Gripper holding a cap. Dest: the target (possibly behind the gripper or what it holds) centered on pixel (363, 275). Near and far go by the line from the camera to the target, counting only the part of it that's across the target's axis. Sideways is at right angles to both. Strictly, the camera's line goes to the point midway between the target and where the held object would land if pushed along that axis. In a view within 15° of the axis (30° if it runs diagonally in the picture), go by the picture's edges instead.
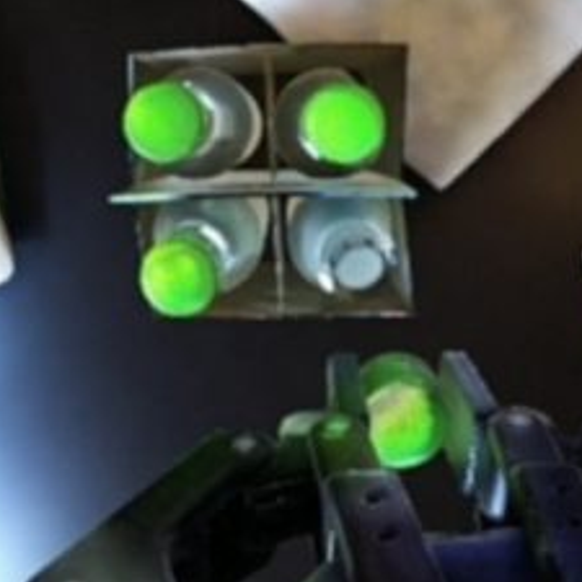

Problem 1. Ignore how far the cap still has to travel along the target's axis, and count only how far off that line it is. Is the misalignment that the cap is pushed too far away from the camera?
Yes

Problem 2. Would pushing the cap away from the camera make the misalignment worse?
Yes
